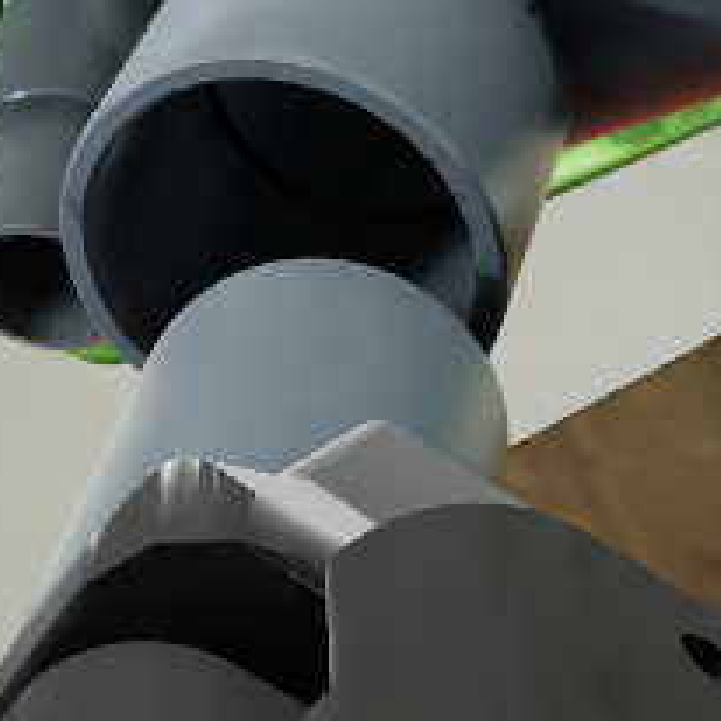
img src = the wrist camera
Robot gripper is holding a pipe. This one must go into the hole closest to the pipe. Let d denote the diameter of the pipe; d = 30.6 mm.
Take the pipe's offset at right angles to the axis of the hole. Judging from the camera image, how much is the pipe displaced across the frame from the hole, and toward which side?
9 mm toward the right
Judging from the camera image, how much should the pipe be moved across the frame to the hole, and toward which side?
9 mm toward the left
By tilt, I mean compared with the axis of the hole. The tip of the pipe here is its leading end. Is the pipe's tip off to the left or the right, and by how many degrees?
The left, 2°
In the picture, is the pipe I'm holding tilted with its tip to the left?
Yes
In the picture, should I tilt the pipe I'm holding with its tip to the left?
No
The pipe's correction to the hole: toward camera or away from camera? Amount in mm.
Toward camera, 9 mm.
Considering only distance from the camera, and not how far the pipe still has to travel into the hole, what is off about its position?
It is too far from the camera
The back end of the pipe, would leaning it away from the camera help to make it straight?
Yes
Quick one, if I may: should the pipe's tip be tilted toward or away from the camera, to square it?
Toward
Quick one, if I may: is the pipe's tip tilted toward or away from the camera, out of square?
Away
